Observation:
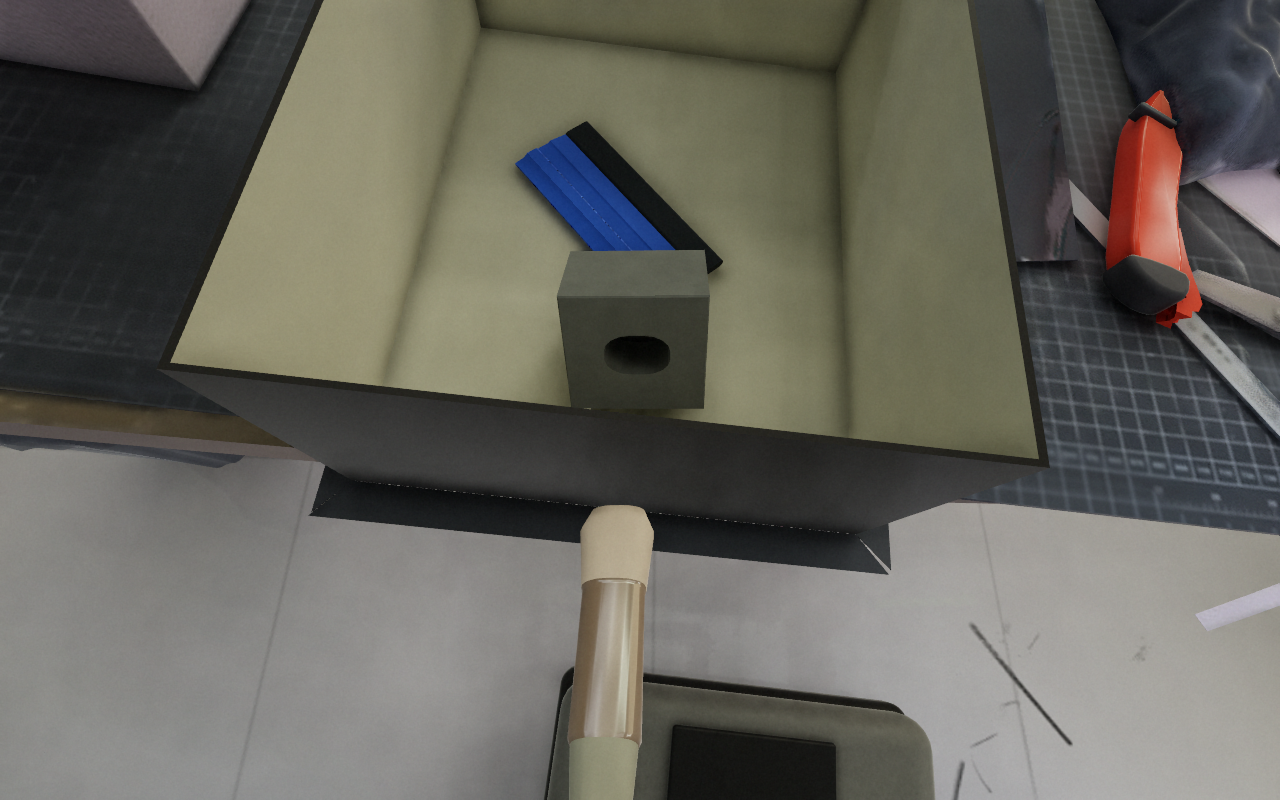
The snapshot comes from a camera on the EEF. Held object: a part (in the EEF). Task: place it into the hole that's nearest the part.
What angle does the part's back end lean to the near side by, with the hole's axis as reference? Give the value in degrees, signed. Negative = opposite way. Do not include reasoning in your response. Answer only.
0.9
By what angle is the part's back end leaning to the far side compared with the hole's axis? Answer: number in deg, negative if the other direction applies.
-0.9
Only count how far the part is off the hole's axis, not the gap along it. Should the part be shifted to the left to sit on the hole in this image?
No
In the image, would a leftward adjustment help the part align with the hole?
No
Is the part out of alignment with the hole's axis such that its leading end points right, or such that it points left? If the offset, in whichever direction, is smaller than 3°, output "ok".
ok
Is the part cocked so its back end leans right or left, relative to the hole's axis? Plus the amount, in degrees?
right, 1.0°
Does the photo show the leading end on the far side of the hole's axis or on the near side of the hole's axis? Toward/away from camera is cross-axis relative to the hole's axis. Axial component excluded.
near side
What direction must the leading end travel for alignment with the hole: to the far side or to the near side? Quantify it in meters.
far side, 0.0064 m
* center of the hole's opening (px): [637, 355]
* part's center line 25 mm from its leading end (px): [612, 612]
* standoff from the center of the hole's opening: 0.0726 m
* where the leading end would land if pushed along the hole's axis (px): [633, 338]
